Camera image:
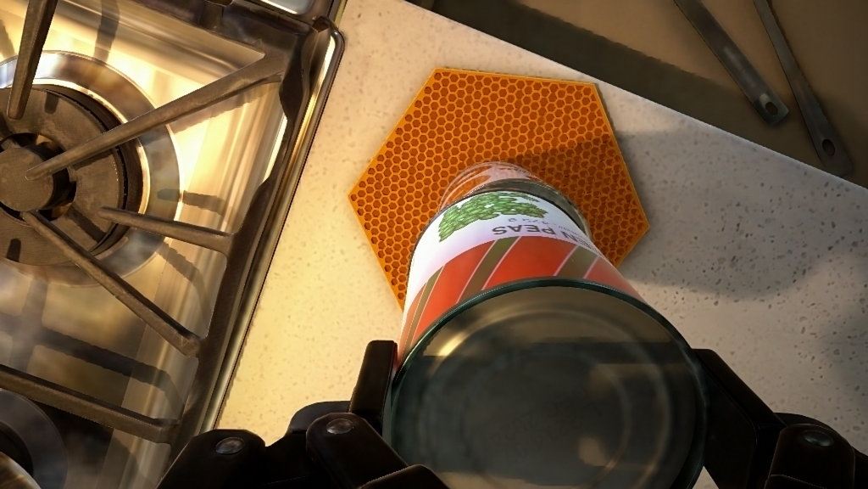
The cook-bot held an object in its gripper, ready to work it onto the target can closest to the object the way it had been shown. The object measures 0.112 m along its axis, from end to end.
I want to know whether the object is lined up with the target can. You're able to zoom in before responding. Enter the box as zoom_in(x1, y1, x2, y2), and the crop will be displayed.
zoom_in(350, 40, 780, 470)
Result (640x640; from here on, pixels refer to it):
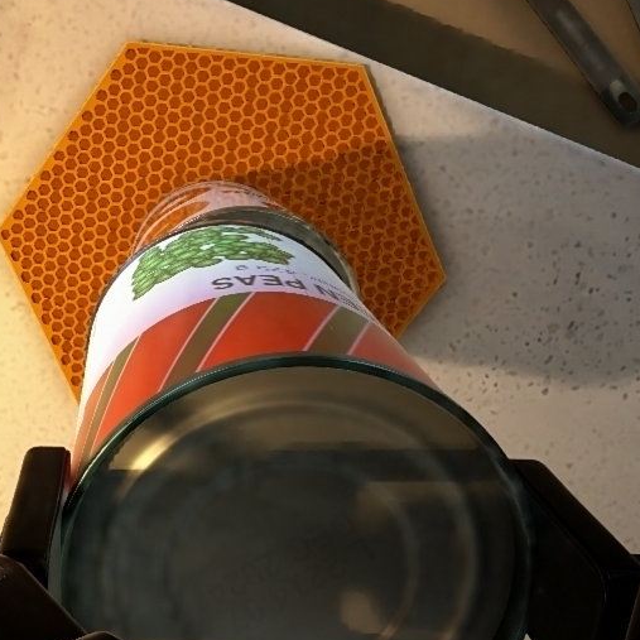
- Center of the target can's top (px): [244, 324]
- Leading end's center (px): [224, 356]

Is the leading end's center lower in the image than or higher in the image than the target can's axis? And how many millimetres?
0 mm

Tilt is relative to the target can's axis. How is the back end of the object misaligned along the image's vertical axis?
Tilted down

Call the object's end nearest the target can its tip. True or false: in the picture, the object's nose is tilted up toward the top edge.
True
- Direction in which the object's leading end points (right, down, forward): [0.01, -0.26, 0.96]
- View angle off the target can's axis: 14°
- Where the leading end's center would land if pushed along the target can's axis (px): [213, 325]
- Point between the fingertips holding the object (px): [271, 483]
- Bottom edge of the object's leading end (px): [220, 483]
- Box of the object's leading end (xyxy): [85, 219, 363, 483]
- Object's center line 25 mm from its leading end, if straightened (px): [233, 382]

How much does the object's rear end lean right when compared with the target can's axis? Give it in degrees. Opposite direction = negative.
0

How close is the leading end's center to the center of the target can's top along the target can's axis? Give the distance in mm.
Hard to tell from nearly end-on: probably 28 to 58 mm. A look from the side would help.

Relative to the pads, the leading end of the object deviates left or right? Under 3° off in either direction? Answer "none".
none
